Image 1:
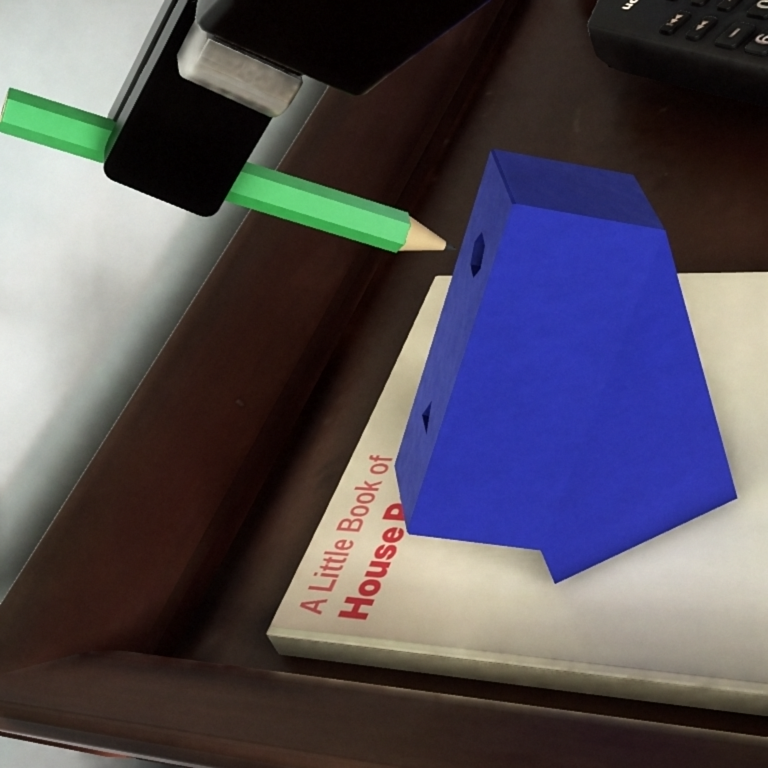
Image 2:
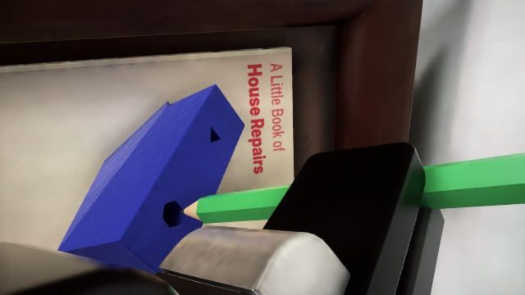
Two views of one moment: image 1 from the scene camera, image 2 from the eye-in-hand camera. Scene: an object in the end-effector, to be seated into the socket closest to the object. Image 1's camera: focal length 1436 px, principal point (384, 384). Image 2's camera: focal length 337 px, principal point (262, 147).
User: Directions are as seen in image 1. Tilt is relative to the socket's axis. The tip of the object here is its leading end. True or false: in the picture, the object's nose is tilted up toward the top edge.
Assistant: False

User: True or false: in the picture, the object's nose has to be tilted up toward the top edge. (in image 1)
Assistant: True

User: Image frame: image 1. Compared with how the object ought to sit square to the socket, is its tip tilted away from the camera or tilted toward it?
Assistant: Away from the camera

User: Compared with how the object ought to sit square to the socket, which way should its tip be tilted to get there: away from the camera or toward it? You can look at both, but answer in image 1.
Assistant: Toward it

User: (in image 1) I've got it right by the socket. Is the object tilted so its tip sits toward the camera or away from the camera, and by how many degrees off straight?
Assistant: Tip away from the camera, 6°

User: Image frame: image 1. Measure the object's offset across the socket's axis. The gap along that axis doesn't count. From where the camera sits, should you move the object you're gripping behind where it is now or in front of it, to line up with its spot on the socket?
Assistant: Behind

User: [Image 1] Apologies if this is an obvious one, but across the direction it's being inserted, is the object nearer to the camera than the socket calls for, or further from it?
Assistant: nearer

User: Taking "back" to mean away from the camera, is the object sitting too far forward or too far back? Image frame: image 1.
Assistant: too far forward
